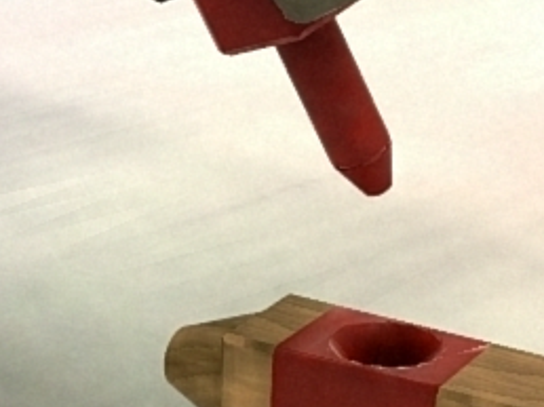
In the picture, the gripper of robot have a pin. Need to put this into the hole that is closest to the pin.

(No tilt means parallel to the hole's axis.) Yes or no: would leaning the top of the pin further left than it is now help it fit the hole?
no
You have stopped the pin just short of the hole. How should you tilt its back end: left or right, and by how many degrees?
Right, 26°
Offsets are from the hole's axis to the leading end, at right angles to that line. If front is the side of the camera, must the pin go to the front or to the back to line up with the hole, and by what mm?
To the back, 2 mm.
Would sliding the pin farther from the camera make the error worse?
No
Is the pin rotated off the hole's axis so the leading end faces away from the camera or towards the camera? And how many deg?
Away, 8°
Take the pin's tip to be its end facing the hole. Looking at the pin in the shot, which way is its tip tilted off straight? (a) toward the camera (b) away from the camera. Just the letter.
b
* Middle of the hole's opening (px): [385, 344]
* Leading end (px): [379, 190]
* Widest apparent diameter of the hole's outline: 102 px
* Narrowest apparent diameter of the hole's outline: 40 px
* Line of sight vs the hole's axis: 67°
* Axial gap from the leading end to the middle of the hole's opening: 19 mm
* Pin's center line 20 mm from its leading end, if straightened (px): [391, 8]
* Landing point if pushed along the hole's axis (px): [369, 350]
